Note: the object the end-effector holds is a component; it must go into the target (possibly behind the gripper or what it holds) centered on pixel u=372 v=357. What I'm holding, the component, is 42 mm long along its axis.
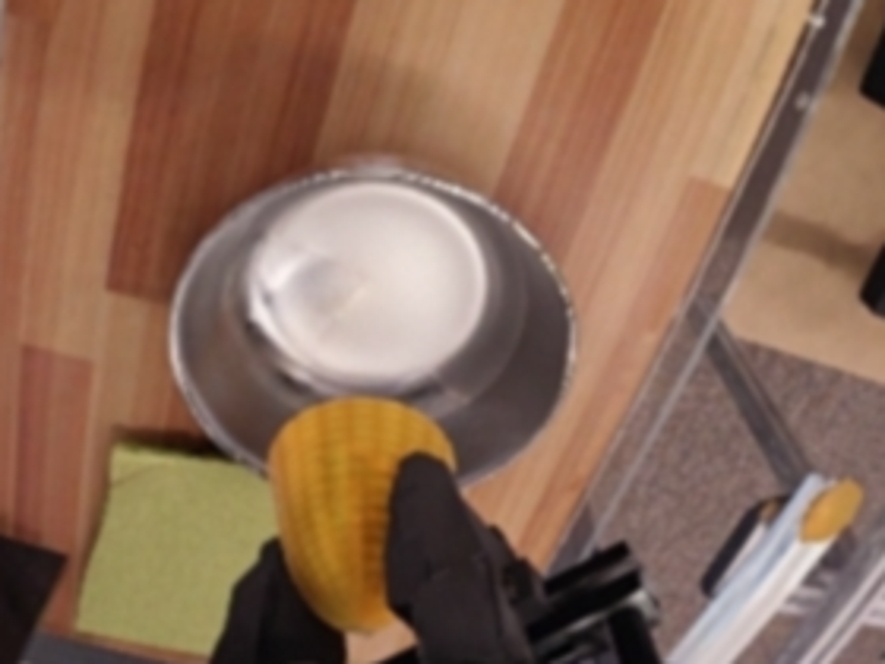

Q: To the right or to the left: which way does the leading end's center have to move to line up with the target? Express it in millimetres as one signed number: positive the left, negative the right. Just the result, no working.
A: -2
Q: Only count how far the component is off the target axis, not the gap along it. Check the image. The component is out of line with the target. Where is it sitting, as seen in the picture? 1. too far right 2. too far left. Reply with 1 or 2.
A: 2
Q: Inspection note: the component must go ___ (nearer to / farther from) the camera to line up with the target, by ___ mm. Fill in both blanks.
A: Farther from, 12 mm
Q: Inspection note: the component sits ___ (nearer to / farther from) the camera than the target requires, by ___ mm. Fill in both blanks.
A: Nearer to, 12 mm
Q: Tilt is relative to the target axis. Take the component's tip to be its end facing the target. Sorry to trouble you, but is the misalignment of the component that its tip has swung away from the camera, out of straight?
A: No
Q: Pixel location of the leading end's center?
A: (361, 472)
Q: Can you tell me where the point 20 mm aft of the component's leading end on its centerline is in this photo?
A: (361, 538)
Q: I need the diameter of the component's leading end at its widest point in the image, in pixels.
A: 187
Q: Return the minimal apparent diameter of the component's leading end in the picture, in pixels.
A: 140
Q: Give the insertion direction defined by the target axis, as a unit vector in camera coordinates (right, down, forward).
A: [0.01, -0.52, 0.85]
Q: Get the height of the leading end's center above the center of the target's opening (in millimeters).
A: 69
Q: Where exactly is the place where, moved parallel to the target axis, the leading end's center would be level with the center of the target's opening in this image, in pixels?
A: (366, 319)
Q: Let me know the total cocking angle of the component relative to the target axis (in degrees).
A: 3
